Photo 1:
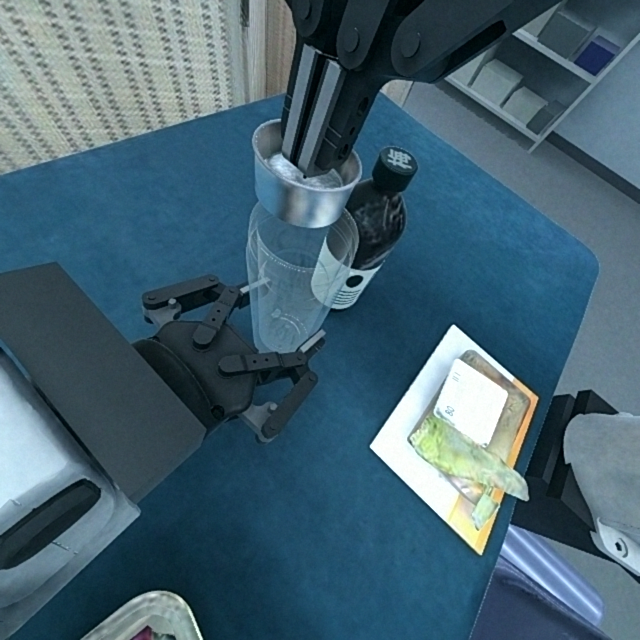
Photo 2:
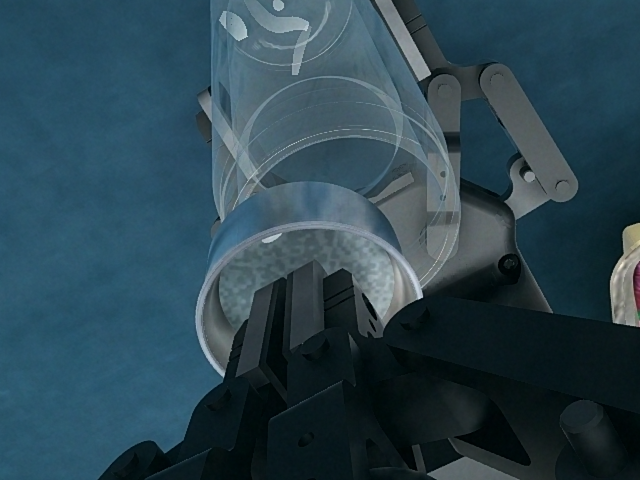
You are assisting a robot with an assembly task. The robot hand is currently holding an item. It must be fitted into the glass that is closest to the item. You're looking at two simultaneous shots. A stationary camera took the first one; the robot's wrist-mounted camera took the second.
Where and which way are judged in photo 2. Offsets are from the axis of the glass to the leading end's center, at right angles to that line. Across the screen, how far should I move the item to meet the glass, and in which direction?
11.8 mm to the right
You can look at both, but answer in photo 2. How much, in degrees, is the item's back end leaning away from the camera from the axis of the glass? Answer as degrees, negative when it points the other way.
-4
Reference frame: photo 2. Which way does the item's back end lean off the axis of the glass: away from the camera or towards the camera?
Towards
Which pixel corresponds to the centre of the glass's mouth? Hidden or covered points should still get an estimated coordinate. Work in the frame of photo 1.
[306, 226]
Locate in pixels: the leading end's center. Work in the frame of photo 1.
[301, 194]
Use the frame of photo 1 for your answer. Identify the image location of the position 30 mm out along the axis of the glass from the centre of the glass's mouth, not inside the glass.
[317, 177]
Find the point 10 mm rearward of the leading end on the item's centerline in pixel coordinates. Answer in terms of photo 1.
[304, 176]
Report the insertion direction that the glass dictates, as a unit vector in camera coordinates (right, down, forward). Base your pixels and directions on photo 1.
[-0.21, 0.40, 0.89]
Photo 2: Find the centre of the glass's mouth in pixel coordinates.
[345, 231]
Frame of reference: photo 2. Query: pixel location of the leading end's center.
[304, 266]
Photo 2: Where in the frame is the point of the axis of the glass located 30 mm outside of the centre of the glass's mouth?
[364, 307]
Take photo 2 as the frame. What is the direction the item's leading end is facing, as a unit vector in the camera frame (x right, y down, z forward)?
[-0.08, -0.52, 0.85]
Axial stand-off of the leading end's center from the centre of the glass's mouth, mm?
11.3 mm
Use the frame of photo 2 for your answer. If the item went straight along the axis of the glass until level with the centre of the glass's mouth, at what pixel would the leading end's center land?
[300, 240]
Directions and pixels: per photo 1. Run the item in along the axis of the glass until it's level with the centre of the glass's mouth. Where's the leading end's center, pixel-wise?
[298, 211]
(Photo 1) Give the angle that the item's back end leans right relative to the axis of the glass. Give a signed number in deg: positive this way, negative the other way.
3
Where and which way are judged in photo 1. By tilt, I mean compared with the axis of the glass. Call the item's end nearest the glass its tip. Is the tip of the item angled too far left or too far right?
Too far left
